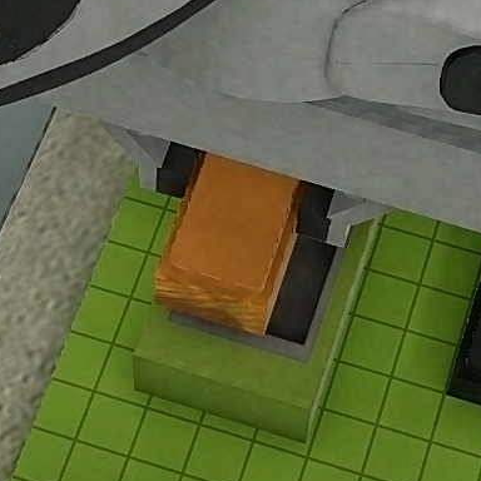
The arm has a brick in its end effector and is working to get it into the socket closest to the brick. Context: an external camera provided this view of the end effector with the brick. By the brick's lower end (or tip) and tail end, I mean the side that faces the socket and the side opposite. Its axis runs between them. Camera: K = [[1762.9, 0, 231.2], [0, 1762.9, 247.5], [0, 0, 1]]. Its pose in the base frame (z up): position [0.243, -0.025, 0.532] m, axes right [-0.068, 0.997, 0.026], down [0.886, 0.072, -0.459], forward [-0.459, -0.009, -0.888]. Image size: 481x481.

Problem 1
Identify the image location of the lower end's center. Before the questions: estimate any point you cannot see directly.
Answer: (243, 222)
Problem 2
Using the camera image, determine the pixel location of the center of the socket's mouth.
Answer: (278, 225)
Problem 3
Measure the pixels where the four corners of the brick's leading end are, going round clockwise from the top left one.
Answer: (224, 115), (327, 145), (263, 336), (155, 304)
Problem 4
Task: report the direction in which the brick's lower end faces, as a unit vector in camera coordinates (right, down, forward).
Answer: [-0.02, 0.43, 0.90]
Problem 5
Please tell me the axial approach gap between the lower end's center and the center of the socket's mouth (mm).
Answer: 7.6
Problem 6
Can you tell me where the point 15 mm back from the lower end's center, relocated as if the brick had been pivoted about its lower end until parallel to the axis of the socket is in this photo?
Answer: (245, 197)
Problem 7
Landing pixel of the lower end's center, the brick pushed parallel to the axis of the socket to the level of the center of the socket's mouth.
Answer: (242, 235)
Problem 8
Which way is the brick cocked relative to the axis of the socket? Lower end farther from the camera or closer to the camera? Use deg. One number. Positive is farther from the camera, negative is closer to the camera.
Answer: 2
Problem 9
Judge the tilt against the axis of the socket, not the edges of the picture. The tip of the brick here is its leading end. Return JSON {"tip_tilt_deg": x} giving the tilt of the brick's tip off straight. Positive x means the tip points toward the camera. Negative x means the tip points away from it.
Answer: {"tip_tilt_deg": -2}
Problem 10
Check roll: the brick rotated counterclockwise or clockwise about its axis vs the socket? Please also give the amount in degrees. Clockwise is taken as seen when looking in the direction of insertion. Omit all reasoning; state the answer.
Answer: 1 deg counterclockwise
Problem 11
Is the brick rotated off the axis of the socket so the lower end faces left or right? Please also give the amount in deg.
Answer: 0 deg
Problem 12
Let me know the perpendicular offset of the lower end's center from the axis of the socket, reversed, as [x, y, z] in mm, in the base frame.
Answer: [-4.0, 10.3, 0.0]
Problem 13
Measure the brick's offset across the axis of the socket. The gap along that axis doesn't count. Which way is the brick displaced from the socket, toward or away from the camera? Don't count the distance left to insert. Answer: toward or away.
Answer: toward
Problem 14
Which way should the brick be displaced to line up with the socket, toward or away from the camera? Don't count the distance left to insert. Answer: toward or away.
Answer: away
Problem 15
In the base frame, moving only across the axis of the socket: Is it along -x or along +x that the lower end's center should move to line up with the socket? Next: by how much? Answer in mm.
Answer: 4.0 mm -x
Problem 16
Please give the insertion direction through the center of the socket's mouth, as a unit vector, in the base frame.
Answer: [0.00, 0.00, -1.00]
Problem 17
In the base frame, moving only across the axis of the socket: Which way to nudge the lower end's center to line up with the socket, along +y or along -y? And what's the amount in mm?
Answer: 10.3 mm +y
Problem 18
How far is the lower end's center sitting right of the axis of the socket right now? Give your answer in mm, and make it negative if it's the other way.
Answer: -10.3
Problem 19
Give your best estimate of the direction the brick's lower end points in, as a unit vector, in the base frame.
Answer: [-0.03, 0.00, -1.00]
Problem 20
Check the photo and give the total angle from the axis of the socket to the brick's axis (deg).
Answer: 2
